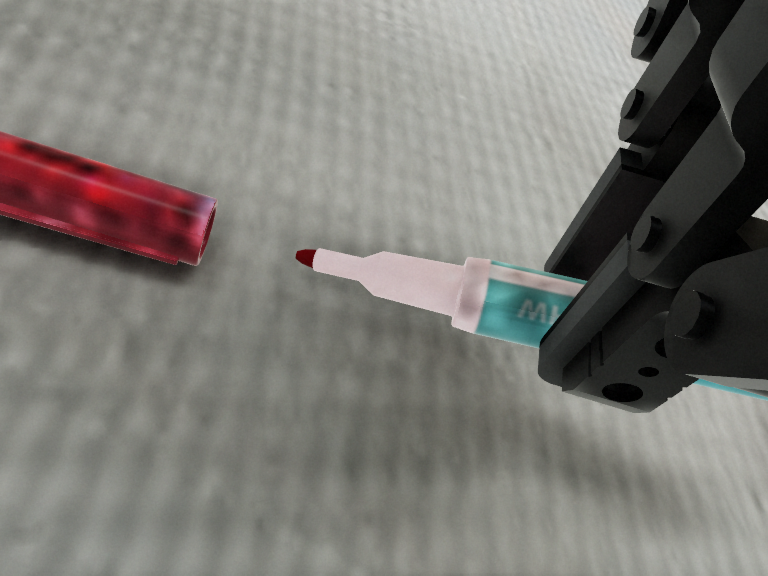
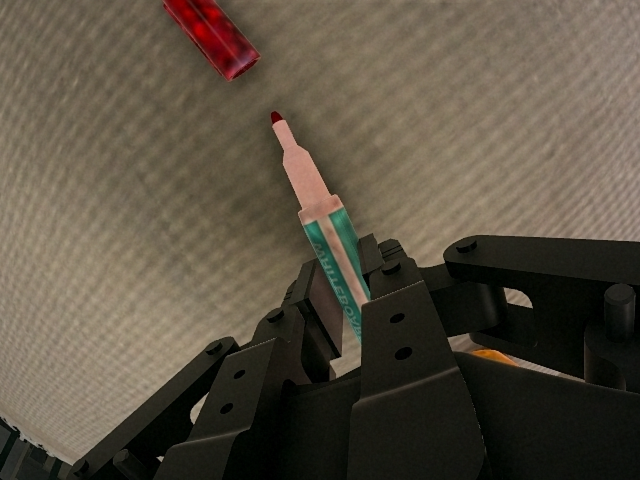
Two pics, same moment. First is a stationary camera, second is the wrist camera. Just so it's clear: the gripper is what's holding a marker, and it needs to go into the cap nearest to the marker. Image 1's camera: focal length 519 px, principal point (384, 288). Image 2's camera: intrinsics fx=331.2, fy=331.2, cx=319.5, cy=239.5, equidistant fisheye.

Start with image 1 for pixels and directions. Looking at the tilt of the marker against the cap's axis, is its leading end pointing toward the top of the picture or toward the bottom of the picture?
down

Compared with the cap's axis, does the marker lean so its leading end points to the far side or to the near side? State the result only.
far side

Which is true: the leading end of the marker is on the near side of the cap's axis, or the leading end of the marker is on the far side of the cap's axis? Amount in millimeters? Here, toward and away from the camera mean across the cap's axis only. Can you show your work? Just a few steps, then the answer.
Image 1: leading end at (296, 255), cap at (207, 232)
Image 2: leading end at (273, 112), cap at (244, 69)
Let g be the gap along the axis, d the offset away from image 1's camera, and s the offset downward in image 1
s ≈ -1.1 mm
In image 1 it looks 19.4 mm out along the axis: 1.0 g + 0.08 d = 19.4
In image 2 it looks -1.7 mm across the axis (right is positive): 0.7 d - 0.71 s = -1.7
Solving: g = 19.7 mm, d = -3.5 mm
Answer: near side, 3.5 mm

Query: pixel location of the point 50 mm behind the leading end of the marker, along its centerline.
(518, 304)

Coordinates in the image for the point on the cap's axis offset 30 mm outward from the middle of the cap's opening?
(336, 272)

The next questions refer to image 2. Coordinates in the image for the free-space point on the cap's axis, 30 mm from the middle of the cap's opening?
(293, 130)

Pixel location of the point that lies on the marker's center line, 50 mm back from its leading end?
(332, 235)

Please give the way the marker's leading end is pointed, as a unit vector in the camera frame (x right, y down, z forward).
[-0.43, -0.90, -0.12]

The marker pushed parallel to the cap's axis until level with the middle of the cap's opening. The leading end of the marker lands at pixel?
(240, 71)

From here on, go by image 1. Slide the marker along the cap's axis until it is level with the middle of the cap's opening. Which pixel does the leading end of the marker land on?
(208, 227)

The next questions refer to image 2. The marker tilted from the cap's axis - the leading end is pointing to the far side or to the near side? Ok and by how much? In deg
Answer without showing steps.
far side, 18 degrees

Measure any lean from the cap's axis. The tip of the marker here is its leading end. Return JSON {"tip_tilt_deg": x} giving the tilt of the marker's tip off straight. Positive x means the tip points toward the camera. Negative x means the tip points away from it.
{"tip_tilt_deg": -18}
